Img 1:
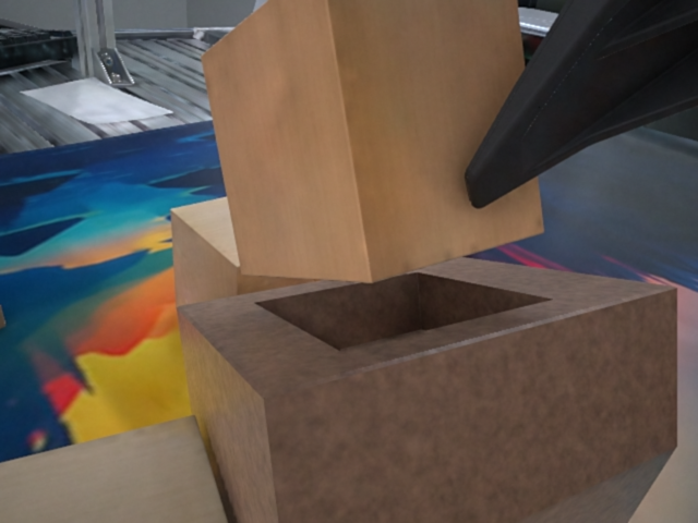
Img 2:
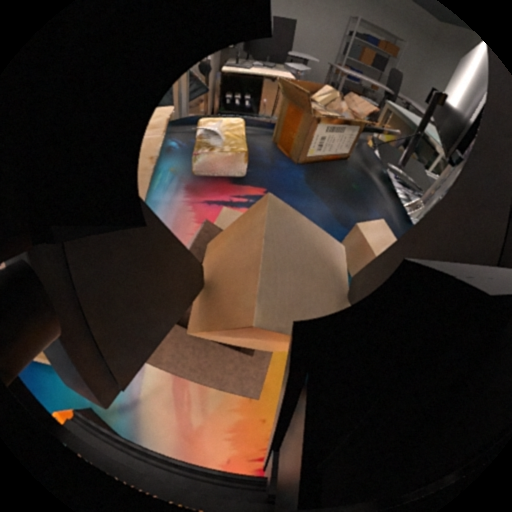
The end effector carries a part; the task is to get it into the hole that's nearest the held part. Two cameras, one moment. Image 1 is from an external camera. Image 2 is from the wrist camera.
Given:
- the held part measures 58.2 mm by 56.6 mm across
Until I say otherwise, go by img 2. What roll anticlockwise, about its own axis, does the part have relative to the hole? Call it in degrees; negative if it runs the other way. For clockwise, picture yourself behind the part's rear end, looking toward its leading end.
10

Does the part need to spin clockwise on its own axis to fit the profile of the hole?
Yes

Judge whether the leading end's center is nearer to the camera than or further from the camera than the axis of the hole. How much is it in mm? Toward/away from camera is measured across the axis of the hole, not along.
0.1 mm further

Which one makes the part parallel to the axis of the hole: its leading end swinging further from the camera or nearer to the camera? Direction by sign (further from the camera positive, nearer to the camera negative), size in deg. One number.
4

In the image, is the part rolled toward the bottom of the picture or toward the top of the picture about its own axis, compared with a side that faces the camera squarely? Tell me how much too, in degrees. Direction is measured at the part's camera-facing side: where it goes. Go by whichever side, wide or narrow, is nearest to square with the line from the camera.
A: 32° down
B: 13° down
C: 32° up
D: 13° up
C

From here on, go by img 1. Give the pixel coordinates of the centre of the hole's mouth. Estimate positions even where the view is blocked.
(389, 301)

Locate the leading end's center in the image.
(385, 255)

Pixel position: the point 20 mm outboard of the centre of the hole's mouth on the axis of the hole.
(383, 226)

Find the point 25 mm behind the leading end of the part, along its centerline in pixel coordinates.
(370, 160)

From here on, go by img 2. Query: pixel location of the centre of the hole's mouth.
(230, 302)

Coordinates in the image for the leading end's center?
(239, 300)

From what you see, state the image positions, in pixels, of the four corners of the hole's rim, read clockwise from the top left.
(208, 246), (273, 286), (252, 357), (173, 323)

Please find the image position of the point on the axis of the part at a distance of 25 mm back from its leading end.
(264, 291)

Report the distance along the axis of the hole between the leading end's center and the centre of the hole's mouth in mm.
12.4 mm

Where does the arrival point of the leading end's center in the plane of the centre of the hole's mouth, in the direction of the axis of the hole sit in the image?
(230, 303)

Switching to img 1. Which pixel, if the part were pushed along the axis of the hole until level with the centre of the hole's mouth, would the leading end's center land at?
(389, 301)
